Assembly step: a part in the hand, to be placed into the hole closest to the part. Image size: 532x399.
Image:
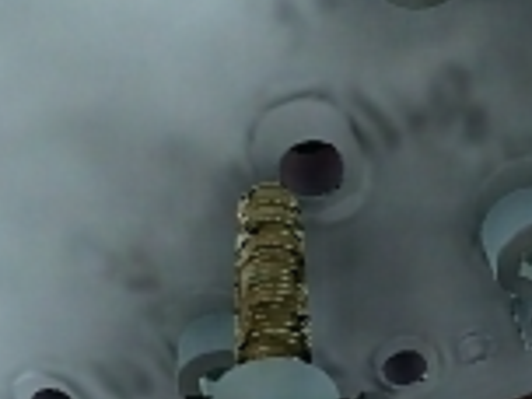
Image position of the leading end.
(270,202)

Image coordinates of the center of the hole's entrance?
(311,170)

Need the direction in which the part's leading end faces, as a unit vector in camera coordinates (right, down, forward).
[-0.01, -0.40, 0.92]

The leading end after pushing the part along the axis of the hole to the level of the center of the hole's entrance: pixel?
(270,195)

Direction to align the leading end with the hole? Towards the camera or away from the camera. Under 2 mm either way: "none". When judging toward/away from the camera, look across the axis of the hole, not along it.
towards

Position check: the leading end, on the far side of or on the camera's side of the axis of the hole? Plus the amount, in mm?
far side, 3.1 mm

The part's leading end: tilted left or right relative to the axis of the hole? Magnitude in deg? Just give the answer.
right, 1°

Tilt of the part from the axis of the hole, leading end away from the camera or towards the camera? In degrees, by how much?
towards, 2°
